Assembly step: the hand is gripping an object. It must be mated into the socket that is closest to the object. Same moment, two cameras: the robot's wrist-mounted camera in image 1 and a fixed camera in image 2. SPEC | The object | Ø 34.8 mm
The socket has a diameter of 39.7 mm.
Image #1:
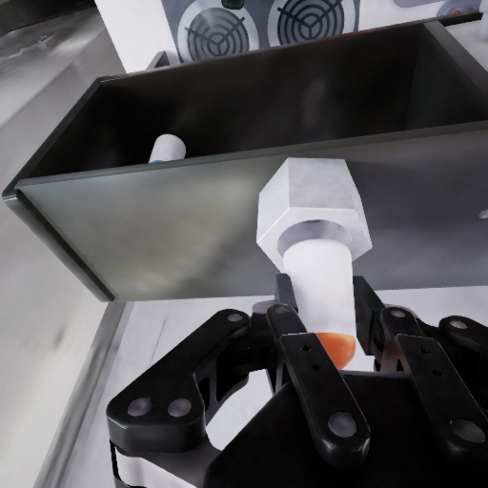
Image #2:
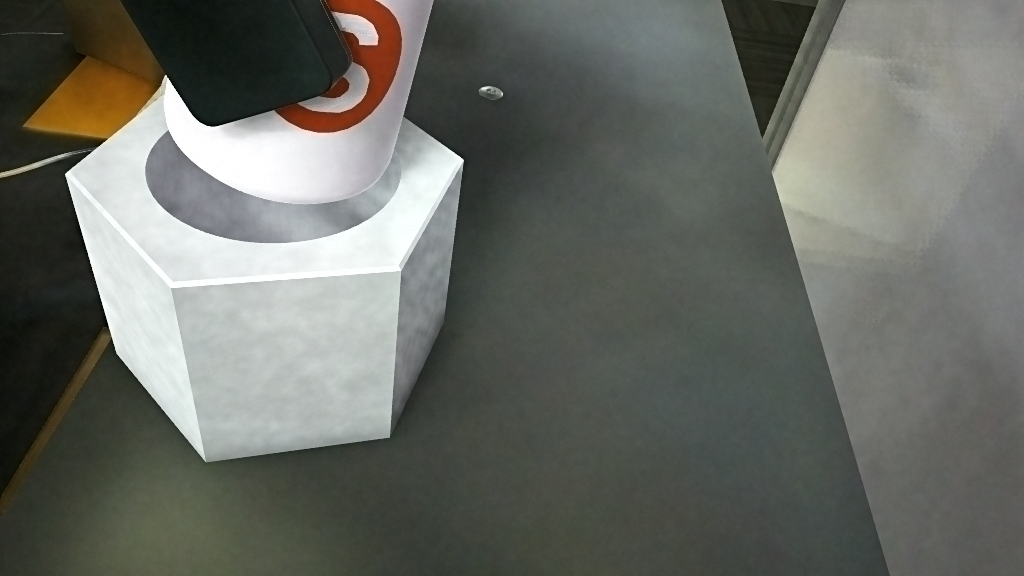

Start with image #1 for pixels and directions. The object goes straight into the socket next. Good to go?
No. Swing the object's rear end 13° closer to the camera, pivoting on its leading end. Then guide it straight in.
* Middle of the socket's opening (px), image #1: [313, 245]
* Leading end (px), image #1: [316, 252]
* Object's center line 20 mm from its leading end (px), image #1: [319, 287]
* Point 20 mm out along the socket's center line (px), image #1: [316, 275]
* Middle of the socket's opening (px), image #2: [278, 163]
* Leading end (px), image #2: [280, 138]
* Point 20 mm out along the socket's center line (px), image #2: [270, 50]
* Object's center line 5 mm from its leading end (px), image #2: [286, 113]
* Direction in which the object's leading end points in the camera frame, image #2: [-0.37, 0.66, 0.65]
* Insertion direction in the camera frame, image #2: [-0.14, 0.72, 0.68]
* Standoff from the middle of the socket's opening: 4.4 mm
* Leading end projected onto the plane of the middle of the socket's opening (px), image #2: [281, 161]
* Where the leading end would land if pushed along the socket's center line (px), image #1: [315, 246]
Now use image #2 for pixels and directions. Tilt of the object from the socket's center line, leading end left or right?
Left
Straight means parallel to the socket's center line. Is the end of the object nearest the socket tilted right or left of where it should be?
left
